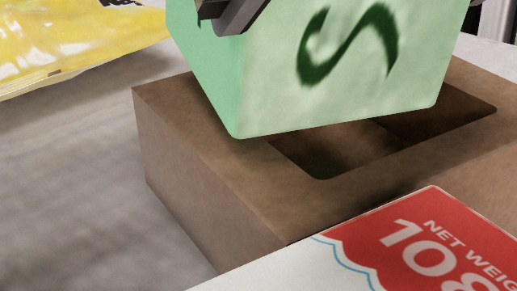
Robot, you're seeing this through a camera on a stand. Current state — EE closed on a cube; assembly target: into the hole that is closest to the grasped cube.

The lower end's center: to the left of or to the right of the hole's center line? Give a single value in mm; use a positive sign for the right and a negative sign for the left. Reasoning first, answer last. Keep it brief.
Lower end at (293, 65), hole at (343, 98)
Gap along the axis ≈ 8.6 mm
Pushed straight in, it lands at (293, 88)
Its miss has a component of 50.1 px to the left
Scale that way ≈ 2.92 px/mm
Offset = 50.1 / 2.92 = 17.2 mm
So: -17.2
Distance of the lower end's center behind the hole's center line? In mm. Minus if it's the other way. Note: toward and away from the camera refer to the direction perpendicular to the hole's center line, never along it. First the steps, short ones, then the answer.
Lower end at (293, 65), hole at (343, 98)
Gap along the axis ≈ 8.6 mm
Pushed straight in, it lands at (293, 88)
Its miss has a component of 9.9 px away from the viewer
Scale that way ≈ 1.35 px/mm
Offset = 9.9 / 1.35 = 7.3 mm
So: 7.3
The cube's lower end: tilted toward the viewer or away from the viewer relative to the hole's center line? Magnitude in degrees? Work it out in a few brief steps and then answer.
Lower end at (293, 65)
20 mm back along its center line: (301, 13)
If it were straight, that would be at (292, 9)
The difference has a component of 2.6 px toward the viewer
At about 1.11 px/mm, that's 2.6 / 1.11 = 2.3 mm
Its rear end leans asin(2.3 / 20) = 7° that way, so its lower end points away from the viewer
So: Away, 7°
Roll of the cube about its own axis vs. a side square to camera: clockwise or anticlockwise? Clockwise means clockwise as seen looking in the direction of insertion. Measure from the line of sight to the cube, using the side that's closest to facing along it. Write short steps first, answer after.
Across its lower end, its midline runs from (192, 78) to (383, 54)
Square to the camera, that would run from (190, 49) to (397, 82)
So it's rolled about 29° anticlockwise
So: Anticlockwise
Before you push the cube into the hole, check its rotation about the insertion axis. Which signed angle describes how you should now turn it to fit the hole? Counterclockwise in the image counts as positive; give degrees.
+9°
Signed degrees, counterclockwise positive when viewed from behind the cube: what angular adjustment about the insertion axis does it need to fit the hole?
+9
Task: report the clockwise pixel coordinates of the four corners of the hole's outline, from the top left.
(199, 88), (362, 40), (501, 110), (314, 184)
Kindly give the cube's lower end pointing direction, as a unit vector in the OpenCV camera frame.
[-0.10, 0.77, 0.63]
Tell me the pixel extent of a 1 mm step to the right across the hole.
3.0
